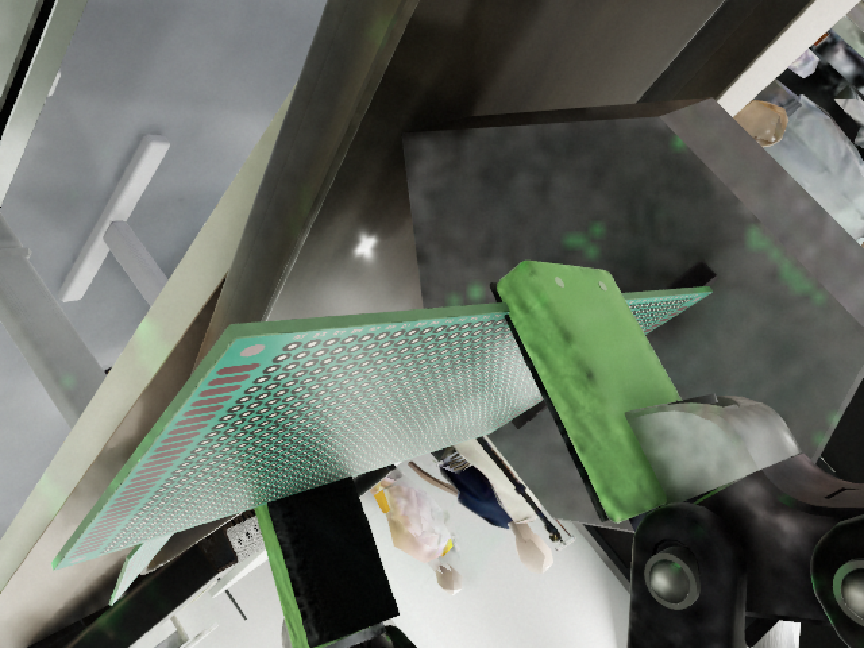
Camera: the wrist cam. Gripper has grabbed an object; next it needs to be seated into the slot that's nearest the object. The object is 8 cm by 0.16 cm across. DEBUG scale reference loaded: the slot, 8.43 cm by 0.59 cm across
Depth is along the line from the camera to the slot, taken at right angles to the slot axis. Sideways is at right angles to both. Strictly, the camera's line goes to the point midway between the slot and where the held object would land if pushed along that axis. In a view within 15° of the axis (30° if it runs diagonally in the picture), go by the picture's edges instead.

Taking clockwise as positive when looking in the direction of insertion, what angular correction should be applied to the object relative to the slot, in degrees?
-3°
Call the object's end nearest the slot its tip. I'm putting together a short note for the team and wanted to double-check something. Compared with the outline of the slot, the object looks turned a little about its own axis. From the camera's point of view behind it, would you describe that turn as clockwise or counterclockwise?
Clockwise
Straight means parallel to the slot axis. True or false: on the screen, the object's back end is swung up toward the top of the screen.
True
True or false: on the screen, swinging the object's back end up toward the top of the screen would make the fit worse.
True
